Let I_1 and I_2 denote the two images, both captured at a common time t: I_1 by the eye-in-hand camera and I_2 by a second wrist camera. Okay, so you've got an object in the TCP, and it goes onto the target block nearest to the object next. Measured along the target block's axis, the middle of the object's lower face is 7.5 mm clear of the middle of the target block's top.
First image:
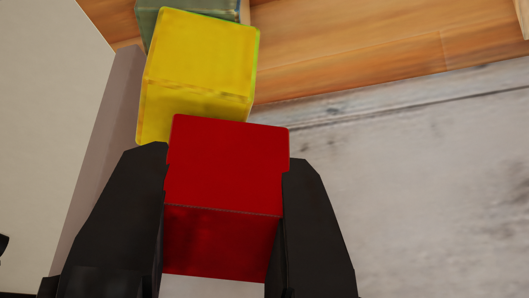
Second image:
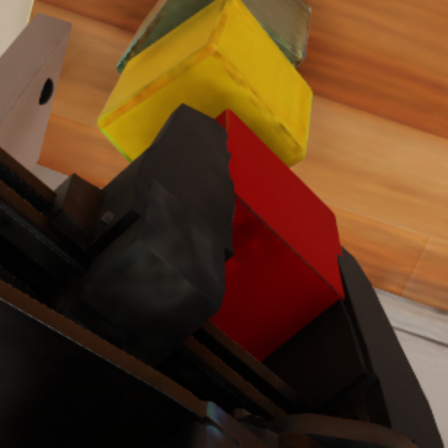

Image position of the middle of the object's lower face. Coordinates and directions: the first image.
(225, 157)
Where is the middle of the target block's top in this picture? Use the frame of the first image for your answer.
(190, 125)
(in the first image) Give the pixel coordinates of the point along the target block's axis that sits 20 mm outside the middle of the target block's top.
(179, 187)
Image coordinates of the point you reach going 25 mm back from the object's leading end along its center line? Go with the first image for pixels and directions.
(219, 233)
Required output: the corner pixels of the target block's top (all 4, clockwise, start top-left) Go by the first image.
(141, 78), (254, 102), (232, 165), (133, 146)
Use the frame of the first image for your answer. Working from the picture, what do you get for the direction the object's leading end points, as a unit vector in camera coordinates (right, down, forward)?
[0.01, -0.72, 0.69]
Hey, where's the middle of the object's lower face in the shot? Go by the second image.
(225, 207)
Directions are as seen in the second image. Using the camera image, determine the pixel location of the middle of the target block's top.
(199, 142)
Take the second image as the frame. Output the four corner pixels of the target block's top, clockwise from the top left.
(91, 125), (212, 42), (308, 160), (188, 232)
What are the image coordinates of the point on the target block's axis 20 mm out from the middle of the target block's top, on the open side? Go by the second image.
(181, 201)
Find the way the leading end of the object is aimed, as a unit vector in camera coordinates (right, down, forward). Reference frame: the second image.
[-0.03, -0.38, 0.92]
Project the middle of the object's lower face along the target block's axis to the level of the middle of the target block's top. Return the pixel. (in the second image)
(230, 185)
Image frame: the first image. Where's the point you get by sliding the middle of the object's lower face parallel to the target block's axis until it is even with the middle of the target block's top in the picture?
(228, 135)
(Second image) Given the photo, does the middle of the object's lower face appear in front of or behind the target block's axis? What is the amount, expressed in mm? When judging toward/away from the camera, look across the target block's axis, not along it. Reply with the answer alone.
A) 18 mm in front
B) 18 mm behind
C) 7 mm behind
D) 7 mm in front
C
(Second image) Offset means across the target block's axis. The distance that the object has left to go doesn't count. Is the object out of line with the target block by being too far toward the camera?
No
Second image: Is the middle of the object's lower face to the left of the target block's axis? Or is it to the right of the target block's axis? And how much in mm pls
right, 8 mm
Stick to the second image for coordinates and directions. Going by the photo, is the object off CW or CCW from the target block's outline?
It's off 5° CCW.
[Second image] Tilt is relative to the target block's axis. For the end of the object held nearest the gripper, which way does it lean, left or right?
right
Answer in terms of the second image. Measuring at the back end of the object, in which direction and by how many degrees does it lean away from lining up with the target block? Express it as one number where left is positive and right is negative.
-5°
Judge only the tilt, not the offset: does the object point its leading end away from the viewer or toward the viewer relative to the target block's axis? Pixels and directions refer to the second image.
away
